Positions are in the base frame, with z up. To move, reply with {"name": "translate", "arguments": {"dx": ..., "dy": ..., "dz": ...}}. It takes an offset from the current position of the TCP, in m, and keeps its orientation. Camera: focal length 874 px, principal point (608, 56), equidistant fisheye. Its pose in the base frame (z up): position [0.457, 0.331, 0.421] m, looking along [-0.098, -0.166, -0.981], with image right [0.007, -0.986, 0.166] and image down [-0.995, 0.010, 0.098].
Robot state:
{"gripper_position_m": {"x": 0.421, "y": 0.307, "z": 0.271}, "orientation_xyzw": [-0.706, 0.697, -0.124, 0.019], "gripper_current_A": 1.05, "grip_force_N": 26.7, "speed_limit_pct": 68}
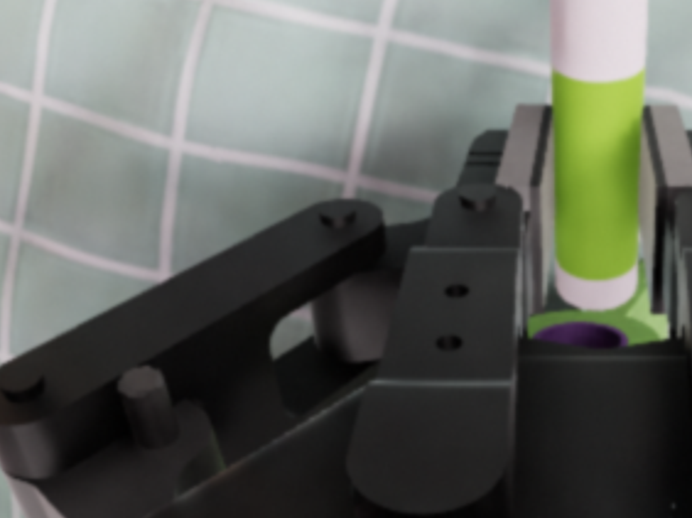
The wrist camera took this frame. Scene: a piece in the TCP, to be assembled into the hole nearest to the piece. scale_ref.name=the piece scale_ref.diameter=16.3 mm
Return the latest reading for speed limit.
68%

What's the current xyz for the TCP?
{"x": 0.421, "y": 0.307, "z": 0.271}
